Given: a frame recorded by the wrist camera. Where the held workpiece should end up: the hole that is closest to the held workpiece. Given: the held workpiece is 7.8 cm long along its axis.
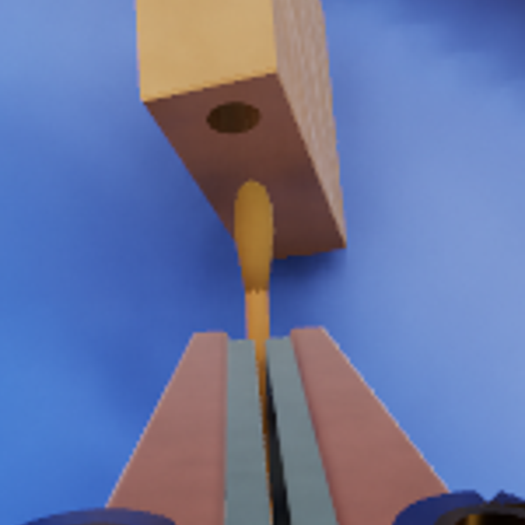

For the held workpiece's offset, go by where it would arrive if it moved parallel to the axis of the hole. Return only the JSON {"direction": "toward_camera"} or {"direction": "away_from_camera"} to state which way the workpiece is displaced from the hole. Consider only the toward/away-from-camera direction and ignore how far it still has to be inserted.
{"direction": "away_from_camera"}
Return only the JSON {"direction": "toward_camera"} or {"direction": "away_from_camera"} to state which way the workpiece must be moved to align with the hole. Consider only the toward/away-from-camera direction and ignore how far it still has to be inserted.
{"direction": "toward_camera"}
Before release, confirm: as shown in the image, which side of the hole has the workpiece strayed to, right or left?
Right
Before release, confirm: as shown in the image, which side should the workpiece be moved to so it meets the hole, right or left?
Left
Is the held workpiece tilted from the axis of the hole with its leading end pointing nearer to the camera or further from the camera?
Nearer
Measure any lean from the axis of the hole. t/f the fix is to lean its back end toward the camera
true
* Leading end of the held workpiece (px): (251, 181)
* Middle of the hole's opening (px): (233, 118)
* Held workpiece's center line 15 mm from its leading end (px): (257, 305)
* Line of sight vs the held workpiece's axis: 76°
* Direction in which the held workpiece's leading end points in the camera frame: [-0.04, -1.00, -0.04]
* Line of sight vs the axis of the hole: 57°
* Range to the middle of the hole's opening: 11.1 cm
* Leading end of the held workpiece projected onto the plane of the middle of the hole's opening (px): (250, 157)
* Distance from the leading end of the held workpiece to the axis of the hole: 8.7 mm
